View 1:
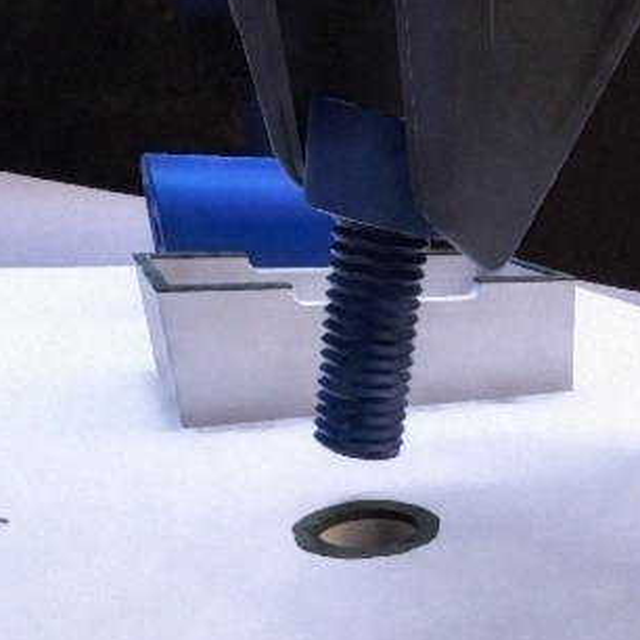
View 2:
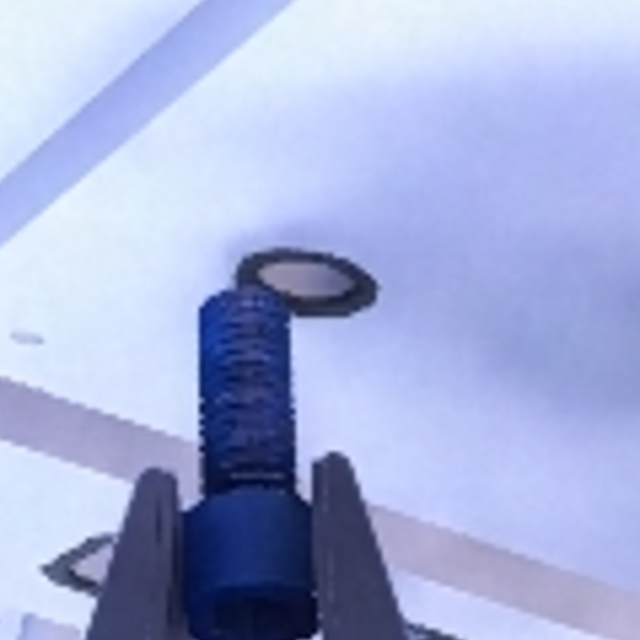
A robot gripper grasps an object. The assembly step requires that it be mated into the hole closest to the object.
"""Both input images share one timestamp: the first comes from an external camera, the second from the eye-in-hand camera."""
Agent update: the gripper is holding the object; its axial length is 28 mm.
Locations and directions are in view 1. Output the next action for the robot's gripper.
Tilt the object's tail end 11° to the left, pivoting on its leading end. Move the object 6.7 mm toward the viewer. Then slide it straight in.
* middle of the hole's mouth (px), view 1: (368, 527)
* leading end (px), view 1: (358, 445)
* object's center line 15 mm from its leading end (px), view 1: (375, 282)
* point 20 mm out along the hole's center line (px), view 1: (344, 296)
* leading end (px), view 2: (243, 311)
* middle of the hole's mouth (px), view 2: (305, 284)
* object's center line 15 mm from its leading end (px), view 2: (249, 468)
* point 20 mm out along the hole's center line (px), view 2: (280, 498)
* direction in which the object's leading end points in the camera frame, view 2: [-0.05, -0.73, 0.68]
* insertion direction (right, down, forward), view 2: [0.11, -0.80, 0.59]
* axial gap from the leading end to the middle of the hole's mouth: 5.5 mm
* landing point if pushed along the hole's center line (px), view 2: (251, 255)
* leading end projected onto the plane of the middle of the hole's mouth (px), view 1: (363, 500)
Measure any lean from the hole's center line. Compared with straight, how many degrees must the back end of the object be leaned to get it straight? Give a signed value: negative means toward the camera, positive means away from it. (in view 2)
+7°
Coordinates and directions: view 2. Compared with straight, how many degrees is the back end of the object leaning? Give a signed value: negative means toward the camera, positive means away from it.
-7°
